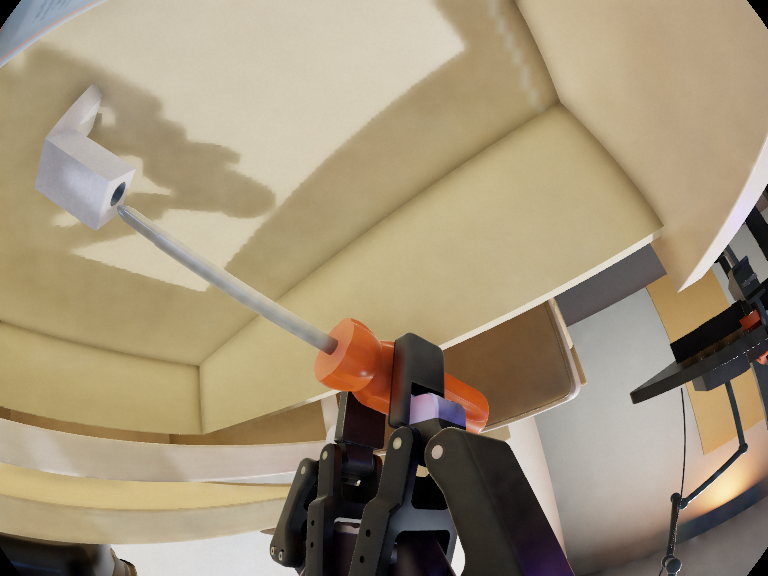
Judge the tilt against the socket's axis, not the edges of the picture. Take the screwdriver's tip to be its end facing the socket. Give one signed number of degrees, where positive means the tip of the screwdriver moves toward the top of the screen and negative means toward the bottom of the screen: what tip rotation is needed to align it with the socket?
-4

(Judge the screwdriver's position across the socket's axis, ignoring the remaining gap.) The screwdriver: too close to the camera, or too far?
Too close

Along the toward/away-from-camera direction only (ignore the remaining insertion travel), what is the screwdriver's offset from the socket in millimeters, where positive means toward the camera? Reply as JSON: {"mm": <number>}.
{"mm": 2}

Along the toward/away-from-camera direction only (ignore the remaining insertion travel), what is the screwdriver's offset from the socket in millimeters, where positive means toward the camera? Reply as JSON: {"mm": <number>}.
{"mm": 2}

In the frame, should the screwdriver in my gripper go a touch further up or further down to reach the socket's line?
up

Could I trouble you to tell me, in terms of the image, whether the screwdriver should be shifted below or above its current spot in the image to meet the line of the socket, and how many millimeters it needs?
Above, 4 mm

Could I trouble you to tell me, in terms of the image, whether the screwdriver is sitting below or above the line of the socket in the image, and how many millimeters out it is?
Below, 4 mm

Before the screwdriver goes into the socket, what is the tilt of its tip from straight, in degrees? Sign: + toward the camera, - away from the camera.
-4°

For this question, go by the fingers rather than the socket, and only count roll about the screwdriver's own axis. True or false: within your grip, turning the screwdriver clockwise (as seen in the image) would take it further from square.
True
